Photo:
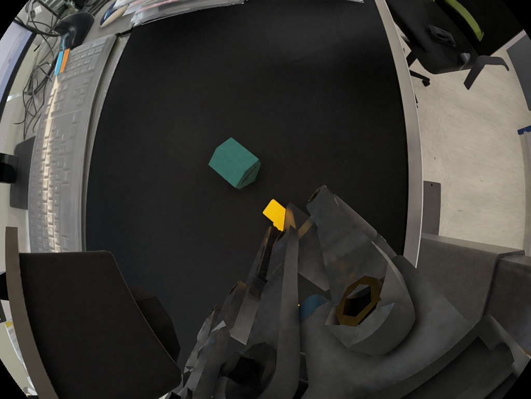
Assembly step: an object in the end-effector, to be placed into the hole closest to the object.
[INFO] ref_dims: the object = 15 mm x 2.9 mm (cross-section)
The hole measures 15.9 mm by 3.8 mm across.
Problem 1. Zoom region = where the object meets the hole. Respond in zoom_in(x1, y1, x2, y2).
zoom_in(220, 150, 320, 250)
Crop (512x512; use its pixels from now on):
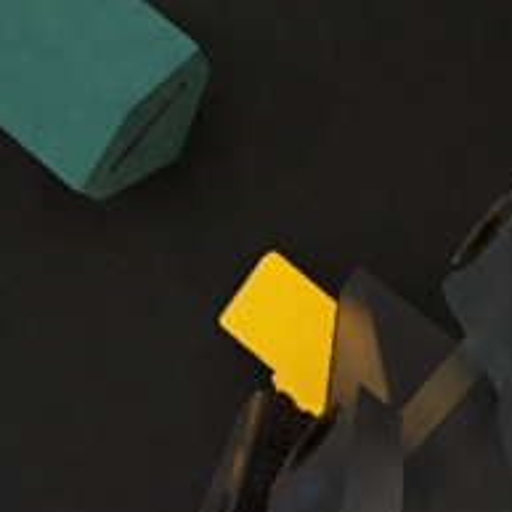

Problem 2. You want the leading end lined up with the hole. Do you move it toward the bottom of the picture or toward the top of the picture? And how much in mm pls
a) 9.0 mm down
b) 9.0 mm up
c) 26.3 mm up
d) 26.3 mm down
b

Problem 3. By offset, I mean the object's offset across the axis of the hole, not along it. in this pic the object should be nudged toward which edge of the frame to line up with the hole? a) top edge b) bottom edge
a

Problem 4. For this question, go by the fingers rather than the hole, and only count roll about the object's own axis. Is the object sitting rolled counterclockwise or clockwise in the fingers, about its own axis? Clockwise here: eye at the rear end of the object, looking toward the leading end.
counterclockwise

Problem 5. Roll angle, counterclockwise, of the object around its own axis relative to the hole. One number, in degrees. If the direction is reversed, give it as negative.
32

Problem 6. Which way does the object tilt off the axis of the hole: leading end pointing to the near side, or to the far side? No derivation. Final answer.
far side

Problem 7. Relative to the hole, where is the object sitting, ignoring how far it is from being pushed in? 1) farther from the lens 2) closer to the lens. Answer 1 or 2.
1

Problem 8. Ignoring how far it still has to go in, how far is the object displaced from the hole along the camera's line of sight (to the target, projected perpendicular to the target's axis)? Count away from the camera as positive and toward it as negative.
+3.0 mm

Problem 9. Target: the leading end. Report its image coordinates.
(243, 287)

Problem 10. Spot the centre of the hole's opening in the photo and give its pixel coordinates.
(147, 127)

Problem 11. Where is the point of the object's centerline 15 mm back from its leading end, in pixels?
(319, 352)

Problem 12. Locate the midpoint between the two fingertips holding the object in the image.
(355, 391)

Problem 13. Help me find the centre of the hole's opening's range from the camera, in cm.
16.5 cm

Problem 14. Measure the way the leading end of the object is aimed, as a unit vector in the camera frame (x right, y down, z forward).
[-0.76, -0.64, 0.14]

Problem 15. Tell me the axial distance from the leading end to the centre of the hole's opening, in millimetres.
26.3 mm

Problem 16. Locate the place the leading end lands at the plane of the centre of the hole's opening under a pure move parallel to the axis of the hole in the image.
(112, 176)
